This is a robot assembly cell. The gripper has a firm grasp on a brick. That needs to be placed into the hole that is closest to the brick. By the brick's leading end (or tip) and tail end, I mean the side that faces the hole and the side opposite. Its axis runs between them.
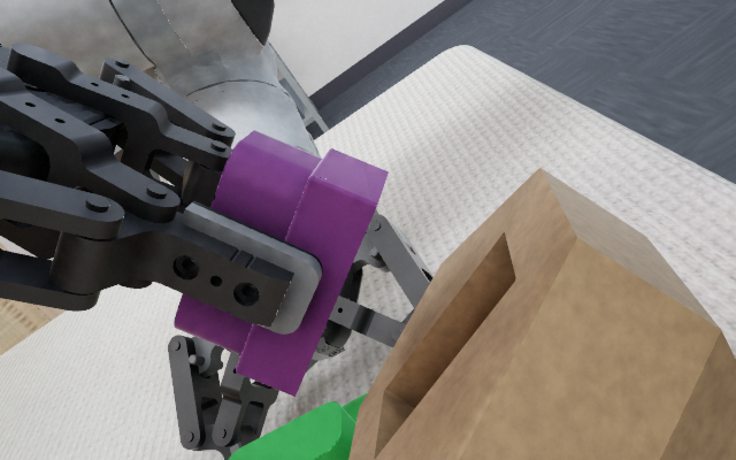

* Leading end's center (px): (342, 283)
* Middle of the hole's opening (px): (440, 343)
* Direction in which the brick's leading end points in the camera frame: [0.92, 0.39, 0.03]
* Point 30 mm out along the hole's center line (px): (352, 289)
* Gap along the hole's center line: 34 mm
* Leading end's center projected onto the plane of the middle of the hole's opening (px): (440, 343)

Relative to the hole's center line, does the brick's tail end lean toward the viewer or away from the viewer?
Away

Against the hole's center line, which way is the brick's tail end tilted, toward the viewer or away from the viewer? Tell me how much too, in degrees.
5° away

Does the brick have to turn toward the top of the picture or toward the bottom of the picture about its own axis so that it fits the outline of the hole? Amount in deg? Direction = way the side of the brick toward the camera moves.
1° up

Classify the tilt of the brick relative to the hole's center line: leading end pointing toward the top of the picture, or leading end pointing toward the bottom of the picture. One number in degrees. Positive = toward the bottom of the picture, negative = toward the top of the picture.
-9

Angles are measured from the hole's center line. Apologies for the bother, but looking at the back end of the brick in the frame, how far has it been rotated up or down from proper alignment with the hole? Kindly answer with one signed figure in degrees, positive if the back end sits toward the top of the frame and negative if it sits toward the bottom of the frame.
-9°
